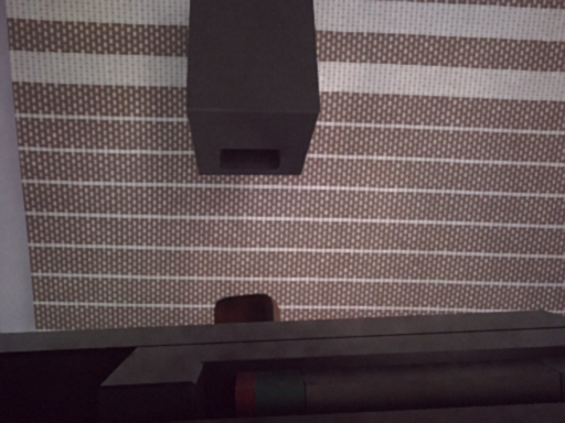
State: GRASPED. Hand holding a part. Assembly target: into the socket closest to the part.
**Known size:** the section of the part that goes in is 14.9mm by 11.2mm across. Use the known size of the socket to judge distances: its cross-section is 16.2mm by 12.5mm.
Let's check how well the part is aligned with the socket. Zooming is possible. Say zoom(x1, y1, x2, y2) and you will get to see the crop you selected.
zoom(110, 110, 330, 330)
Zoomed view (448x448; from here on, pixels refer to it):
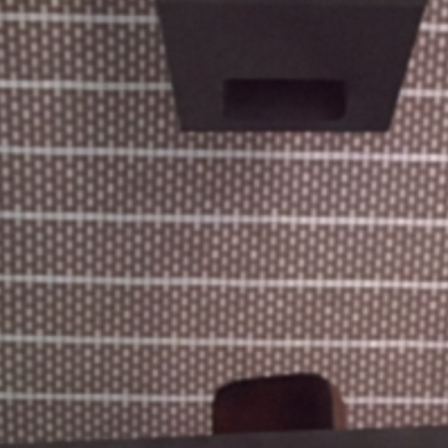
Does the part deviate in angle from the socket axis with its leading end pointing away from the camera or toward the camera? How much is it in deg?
Away, 1°
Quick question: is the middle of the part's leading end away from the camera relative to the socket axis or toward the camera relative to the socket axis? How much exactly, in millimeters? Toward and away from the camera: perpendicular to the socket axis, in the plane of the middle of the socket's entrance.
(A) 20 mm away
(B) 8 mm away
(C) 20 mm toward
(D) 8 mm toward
B
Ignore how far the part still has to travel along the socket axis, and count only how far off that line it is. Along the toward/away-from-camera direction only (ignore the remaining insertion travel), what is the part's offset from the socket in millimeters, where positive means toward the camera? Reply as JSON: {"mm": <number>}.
{"mm": -8}
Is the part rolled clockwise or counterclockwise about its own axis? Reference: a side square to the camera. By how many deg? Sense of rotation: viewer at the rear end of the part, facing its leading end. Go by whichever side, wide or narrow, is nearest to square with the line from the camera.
Counterclockwise, 15°
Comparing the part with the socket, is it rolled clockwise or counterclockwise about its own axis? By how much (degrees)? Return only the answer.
Counterclockwise, 16°
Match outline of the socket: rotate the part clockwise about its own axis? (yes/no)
Yes
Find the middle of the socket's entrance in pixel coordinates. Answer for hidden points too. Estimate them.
[284, 100]
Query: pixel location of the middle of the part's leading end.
[279, 380]
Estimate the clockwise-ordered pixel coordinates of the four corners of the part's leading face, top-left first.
[211, 377], [325, 368], [342, 382], [237, 391]
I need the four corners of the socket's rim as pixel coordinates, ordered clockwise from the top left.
[218, 78], [352, 79], [344, 121], [222, 120]
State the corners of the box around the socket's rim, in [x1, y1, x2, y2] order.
[218, 78, 352, 121]
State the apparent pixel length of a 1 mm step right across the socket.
7.9
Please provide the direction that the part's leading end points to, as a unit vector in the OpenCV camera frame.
[-0.05, -0.94, 0.34]
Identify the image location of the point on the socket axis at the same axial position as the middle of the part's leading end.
[287, 368]
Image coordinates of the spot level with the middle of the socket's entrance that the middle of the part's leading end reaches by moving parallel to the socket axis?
[276, 126]
